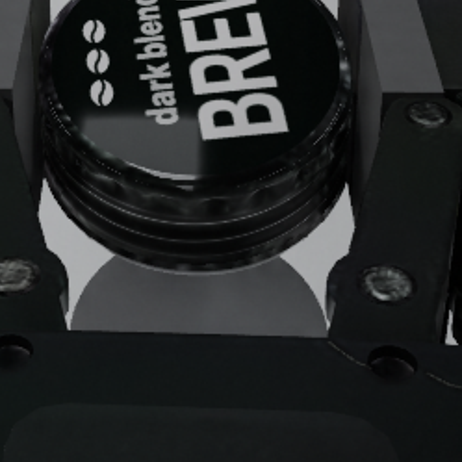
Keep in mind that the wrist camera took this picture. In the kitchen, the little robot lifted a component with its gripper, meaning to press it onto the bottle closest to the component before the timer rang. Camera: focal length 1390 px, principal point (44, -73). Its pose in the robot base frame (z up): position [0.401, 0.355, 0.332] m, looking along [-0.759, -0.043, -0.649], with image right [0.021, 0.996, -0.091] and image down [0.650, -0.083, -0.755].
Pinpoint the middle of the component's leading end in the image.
(194, 150)
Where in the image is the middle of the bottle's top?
(197, 335)
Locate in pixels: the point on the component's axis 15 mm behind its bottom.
(193, 72)
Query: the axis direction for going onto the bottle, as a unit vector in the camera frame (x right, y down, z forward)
[0.09, 0.76, 0.65]
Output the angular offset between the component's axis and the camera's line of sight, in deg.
37 deg
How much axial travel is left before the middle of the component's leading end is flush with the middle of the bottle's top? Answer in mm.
22.7 mm
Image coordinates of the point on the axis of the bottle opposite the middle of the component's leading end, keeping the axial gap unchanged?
(193, 228)
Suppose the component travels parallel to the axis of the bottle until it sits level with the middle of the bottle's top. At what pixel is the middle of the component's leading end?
(197, 258)
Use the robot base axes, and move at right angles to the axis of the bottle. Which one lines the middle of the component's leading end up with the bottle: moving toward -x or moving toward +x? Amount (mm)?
+x, 12.1 mm
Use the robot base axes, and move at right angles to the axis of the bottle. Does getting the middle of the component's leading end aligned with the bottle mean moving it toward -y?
Yes
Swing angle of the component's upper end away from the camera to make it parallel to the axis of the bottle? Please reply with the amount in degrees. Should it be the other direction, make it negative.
+3
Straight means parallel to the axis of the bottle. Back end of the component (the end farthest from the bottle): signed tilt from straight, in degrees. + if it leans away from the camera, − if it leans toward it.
-3°
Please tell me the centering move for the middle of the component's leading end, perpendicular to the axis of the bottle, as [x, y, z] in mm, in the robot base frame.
[12.1, -1.3, 0.0]
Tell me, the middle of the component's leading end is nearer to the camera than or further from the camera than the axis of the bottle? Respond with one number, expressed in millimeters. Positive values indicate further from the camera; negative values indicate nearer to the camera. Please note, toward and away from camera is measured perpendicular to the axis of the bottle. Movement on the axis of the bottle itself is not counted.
+12.1
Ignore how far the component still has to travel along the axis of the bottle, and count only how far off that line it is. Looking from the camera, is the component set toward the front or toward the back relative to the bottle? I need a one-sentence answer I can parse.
It is set toward the back.
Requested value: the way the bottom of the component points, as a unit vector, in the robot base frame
[-0.05, -0.01, -1.00]
